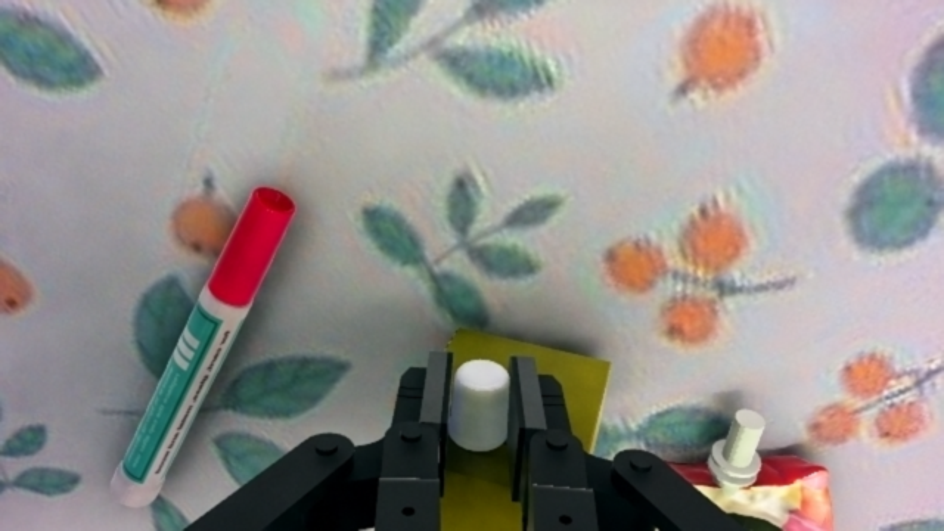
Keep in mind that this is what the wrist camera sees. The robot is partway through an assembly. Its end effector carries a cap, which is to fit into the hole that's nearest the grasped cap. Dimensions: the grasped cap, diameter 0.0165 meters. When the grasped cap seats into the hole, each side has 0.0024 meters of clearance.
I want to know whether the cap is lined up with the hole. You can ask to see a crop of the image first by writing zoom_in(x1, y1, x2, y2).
zoom_in(390, 310, 580, 500)
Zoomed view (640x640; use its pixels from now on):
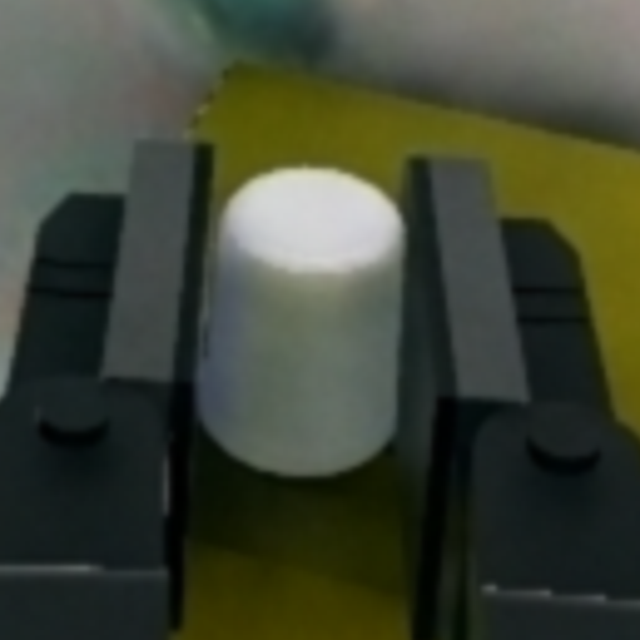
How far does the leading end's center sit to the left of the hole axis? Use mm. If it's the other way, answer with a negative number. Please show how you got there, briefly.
Leading end at (298, 406), hole at (324, 406)
Gap along the axis ≈ 3.1 mm
Pushed straight in, it lands at (296, 435)
Its miss has a component of 25.5 px to the left
Scale that way ≈ 11.93 px/mm
Offset = 25.5 / 11.93 = 2.1 mm
=> 2.1
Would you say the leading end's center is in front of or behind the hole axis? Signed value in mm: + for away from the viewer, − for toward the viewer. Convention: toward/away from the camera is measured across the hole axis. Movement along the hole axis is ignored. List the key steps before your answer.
Leading end at (298, 406), hole at (324, 406)
Gap along the axis ≈ 3.1 mm
Pushed straight in, it lands at (296, 435)
Its miss has a component of 31.7 px toward the viewer
Scale that way ≈ 7.93 px/mm
Offset = 31.7 / 7.93 = 4.0 mm
=> -4.0
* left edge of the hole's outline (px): (198, 392)
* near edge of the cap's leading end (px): (291, 477)
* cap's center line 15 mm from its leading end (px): (309, 263)
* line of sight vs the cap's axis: 48°
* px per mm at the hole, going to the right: 11.8
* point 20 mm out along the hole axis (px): (344, 214)
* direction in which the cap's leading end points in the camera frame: [-0.05, 0.87, 0.50]
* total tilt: 2°
